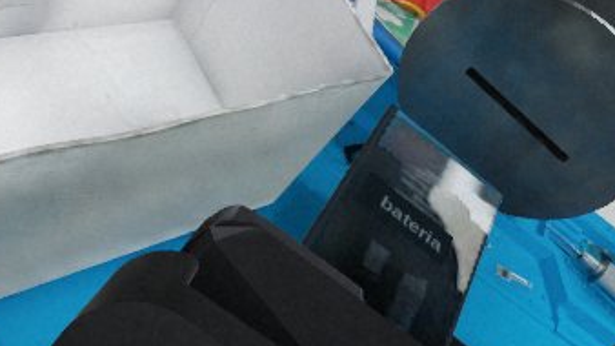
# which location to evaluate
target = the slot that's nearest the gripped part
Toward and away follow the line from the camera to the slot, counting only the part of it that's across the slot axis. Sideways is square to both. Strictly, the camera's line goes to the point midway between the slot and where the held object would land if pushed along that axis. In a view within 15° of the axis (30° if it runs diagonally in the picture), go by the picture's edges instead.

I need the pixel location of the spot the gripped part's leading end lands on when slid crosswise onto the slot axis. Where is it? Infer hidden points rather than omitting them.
(485, 170)
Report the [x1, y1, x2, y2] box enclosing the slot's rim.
[464, 65, 570, 163]
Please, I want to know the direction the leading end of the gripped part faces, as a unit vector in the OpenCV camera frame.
[0.32, -0.61, 0.73]
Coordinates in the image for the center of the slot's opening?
(517, 115)
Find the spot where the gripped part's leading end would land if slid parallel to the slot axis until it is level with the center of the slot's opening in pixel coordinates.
(482, 98)
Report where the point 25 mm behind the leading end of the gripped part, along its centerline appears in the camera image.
(423, 199)
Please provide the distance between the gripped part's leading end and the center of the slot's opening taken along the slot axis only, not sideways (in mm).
34.4 mm
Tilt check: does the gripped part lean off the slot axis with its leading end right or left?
Left
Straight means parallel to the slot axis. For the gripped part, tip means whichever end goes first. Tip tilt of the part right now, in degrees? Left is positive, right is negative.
+5°
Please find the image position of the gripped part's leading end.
(447, 151)
